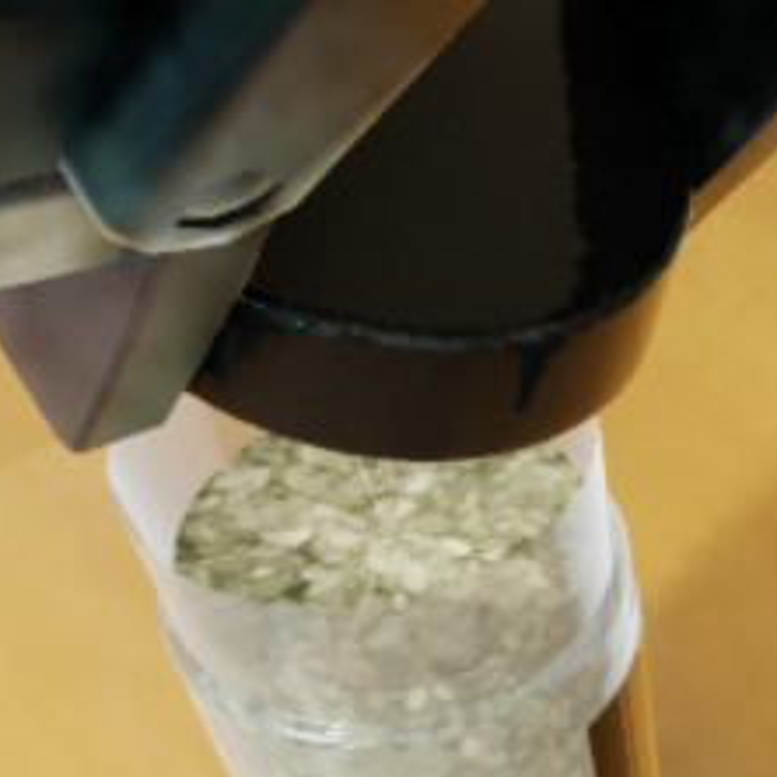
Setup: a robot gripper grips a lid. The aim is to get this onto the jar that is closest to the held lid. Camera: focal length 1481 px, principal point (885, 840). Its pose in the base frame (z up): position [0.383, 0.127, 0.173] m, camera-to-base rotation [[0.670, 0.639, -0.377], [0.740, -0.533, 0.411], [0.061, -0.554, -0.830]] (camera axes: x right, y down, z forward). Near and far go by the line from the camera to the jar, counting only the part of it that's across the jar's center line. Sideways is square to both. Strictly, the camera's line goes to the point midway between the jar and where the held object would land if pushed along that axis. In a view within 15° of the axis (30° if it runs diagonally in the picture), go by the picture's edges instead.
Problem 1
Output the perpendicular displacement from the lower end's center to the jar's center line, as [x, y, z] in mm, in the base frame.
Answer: [3.5, -7.4, 0.0]
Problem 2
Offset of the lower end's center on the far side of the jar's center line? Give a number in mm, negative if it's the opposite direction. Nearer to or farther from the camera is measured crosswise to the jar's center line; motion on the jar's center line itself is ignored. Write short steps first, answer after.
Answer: Lower end at (377, 230), jar at (389, 533)
Gap along the axis ≈ 25.6 mm
Pushed straight on, it lands at (438, 477)
Its miss has a component of 46.0 px away from the camera
Scale that way ≈ 7.7 px/mm
Offset = 46.0 / 7.7 = 6.0 mm
Final answer: 6.0
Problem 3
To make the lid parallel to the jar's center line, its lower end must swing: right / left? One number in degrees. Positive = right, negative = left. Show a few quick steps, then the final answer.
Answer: Lower end at (377, 230)
10 mm back along its center line: (386, 125)
If it were straight, that would be at (346, 107)
The difference has a component of 33.8 px right
At about 14.14 px/mm, that's 33.8 / 14.14 = 2.4 mm
Its upper end leans asin(2.4 / 10) = 14° that way, so its lower end points left
Final answer: 14
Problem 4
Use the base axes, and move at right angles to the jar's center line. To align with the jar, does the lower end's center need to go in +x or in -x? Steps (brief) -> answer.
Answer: Move right ≈ -5.5 mm, along [0.37, 0.93, 0.00]
Move away from the camera ≈ -6.0 mm, along [-0.93, 0.37, 0.00]
x: -5.5 × 0.37 + -6.0 × -0.93 = 3.5 mm
Final answer: +x
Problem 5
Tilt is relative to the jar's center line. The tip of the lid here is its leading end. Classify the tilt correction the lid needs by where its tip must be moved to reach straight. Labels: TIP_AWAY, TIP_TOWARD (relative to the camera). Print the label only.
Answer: TIP_TOWARD
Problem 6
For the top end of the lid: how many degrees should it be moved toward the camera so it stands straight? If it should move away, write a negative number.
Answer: -12°
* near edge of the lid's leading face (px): (427, 465)
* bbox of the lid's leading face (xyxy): [48, 21, 659, 462]
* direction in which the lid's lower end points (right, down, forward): [-0.35, 0.42, 0.83]
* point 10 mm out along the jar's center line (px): (363, 447)
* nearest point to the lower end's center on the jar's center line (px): (316, 288)
